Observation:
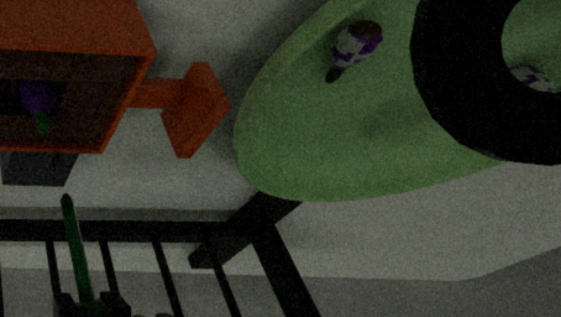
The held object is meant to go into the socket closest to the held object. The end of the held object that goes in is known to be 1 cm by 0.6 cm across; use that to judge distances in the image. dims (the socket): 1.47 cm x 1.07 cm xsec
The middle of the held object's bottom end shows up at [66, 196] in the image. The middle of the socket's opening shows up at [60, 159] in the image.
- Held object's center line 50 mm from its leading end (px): [84, 283]
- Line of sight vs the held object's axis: 54°
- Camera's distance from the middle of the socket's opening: 25.3 cm
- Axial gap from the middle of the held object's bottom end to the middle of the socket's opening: 23 mm
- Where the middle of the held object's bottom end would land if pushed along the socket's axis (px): [59, 162]
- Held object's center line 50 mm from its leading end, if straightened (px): [83, 287]
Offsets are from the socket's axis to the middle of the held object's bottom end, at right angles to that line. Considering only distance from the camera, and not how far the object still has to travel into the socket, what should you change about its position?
Move it closer to the camera
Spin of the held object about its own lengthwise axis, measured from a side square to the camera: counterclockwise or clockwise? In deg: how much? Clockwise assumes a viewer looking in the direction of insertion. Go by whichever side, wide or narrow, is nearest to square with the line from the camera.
Can't tell exactly from this view: somewhere between 9° clockwise and 18° counterclockwise. A closer look or another angle would help.
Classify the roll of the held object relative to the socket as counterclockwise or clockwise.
Counterclockwise
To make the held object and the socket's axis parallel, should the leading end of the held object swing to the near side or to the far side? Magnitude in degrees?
Near side, 4°
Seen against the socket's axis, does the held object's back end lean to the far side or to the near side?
Near side
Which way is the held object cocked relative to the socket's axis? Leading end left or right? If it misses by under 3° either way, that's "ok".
ok
